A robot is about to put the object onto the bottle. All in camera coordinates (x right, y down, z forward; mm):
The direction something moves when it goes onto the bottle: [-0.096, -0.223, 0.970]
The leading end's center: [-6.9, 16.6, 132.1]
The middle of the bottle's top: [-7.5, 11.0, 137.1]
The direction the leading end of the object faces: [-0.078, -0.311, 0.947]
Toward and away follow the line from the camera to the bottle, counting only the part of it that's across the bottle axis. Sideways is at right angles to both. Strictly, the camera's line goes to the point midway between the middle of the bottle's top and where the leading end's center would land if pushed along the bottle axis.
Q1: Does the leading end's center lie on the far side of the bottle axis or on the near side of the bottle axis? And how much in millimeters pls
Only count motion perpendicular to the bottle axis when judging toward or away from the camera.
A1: Far side, 4.3 mm
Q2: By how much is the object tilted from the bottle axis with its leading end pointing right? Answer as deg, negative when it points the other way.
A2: 2
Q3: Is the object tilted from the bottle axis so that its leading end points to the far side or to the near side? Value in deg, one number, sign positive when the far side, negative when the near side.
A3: -5
